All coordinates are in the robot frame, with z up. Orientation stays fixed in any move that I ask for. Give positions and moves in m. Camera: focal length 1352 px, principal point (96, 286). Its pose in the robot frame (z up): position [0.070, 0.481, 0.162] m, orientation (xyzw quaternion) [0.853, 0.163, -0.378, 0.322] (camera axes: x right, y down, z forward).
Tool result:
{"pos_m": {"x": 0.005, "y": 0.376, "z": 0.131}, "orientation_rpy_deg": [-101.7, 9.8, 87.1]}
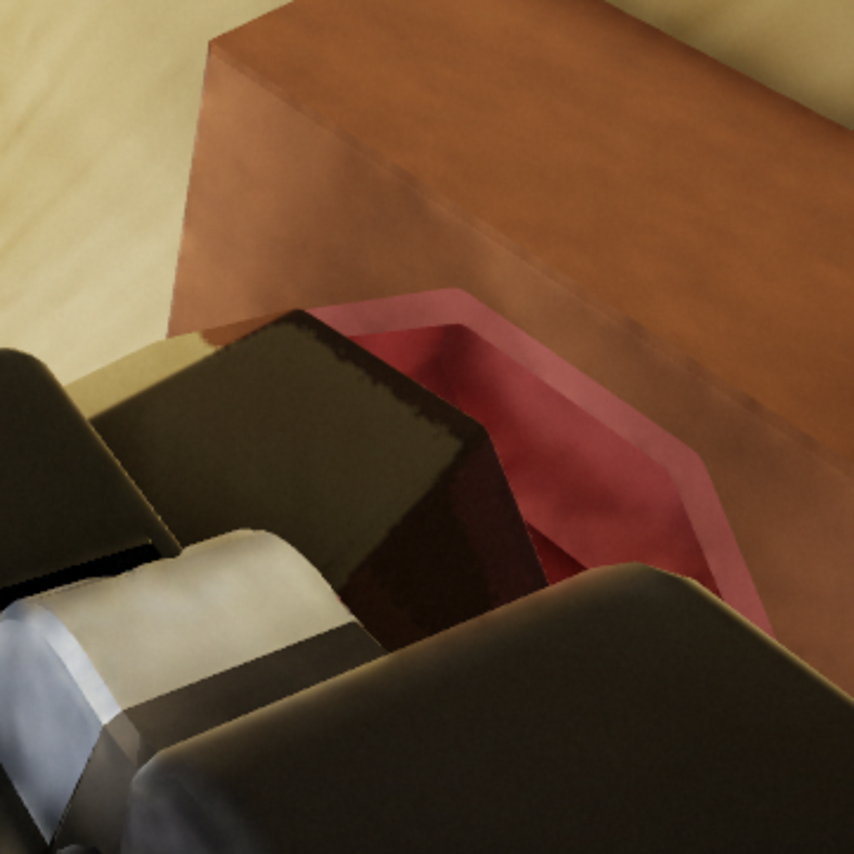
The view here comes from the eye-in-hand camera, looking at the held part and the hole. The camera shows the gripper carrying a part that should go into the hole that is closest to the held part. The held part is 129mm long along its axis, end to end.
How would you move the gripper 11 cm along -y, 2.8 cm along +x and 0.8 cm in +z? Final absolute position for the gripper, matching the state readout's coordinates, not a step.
{"x": 0.033, "y": 0.266, "z": 0.139}
